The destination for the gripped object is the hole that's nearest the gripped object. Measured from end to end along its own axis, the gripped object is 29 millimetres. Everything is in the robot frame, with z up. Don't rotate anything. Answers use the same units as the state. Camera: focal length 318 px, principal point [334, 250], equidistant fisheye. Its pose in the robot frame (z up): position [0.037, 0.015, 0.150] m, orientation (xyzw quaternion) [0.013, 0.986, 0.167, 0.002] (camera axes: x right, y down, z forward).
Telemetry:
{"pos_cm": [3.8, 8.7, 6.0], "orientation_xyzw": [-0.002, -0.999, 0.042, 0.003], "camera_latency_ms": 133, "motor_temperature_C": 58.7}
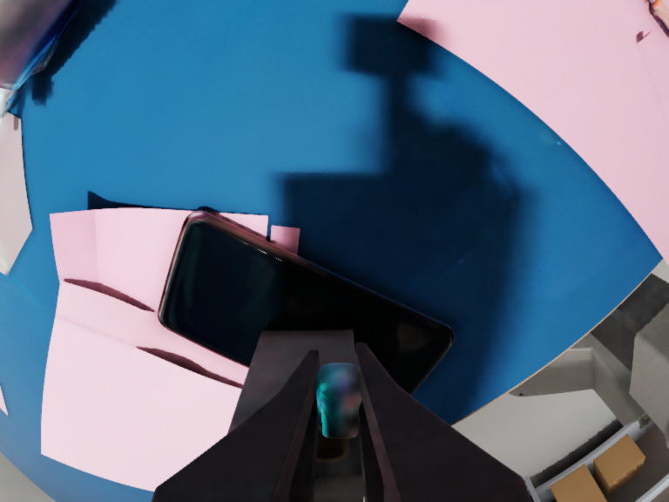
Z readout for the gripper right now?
6.0 cm
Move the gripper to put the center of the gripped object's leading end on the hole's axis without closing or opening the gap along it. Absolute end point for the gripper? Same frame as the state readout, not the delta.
[4.4, 8.7, 6.5]
